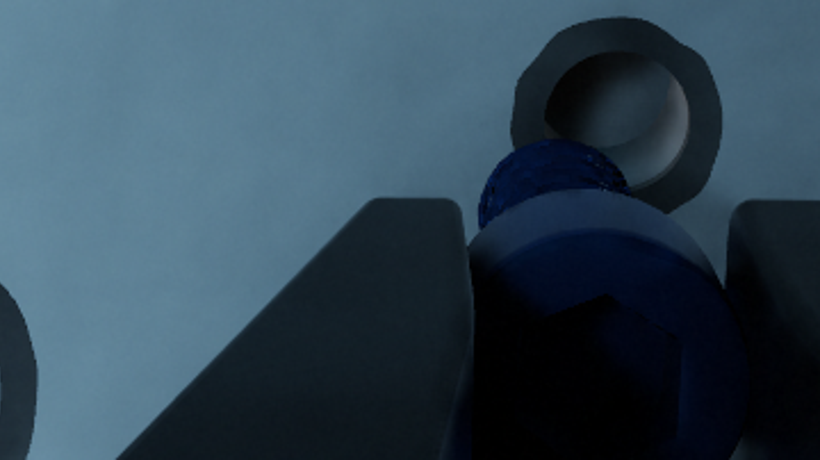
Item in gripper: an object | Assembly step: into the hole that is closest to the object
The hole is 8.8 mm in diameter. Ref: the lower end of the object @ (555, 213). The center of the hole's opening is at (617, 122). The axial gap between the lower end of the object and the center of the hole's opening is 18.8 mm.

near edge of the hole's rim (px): (594, 54)
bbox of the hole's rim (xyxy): [545, 52, 690, 191]
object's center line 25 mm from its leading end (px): (594, 348)
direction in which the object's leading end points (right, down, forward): [0.03, -0.07, 1.00]
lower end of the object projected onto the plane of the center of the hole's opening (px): (529, 117)

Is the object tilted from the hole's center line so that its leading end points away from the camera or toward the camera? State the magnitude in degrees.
away, 5°

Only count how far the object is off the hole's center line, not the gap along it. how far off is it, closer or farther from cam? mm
closer, 2.0 mm
